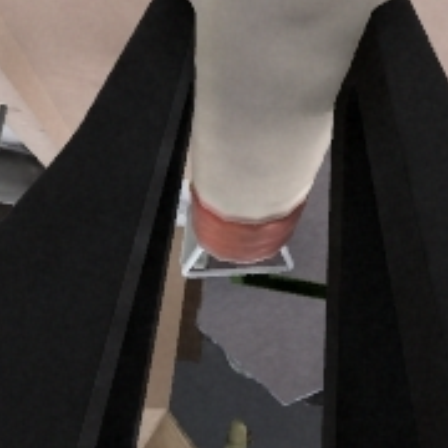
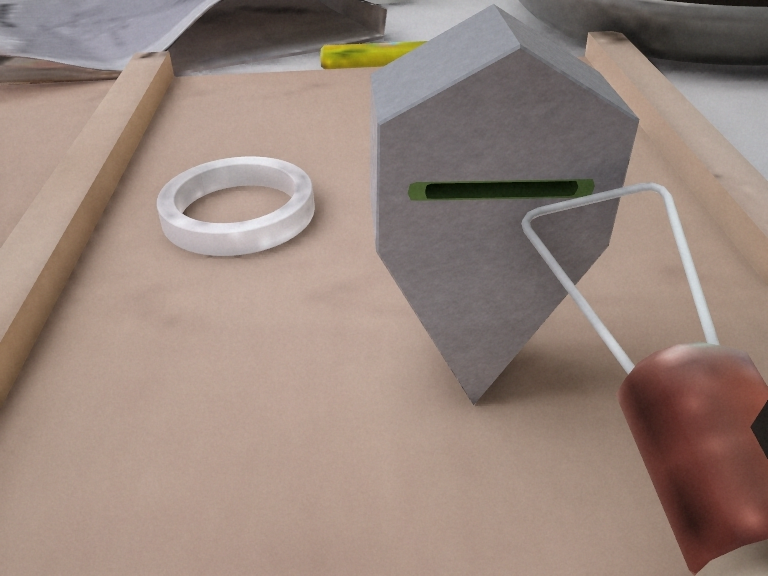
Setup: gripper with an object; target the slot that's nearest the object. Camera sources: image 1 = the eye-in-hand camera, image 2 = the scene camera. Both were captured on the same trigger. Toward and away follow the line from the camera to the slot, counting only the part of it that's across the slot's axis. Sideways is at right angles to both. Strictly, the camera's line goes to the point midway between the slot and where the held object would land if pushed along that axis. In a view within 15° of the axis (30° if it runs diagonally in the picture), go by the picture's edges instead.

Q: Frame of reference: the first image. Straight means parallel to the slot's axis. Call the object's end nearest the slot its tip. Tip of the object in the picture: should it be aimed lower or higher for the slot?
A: higher
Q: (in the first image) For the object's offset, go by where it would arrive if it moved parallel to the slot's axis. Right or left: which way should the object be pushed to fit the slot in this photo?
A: It should be pushed to the right.
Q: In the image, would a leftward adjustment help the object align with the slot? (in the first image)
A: No
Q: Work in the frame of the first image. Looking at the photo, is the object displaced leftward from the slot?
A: Yes
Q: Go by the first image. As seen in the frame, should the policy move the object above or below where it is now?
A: Below
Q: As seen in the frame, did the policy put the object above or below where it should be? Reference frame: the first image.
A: Above
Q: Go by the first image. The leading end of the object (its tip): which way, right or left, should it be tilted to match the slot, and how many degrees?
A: Left, 2°
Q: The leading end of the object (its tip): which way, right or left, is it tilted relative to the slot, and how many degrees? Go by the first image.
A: Right, 2°
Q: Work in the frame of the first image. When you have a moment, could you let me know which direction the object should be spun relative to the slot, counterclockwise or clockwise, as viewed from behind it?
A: Clockwise
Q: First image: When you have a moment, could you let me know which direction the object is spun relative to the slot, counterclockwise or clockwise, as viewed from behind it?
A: Counterclockwise
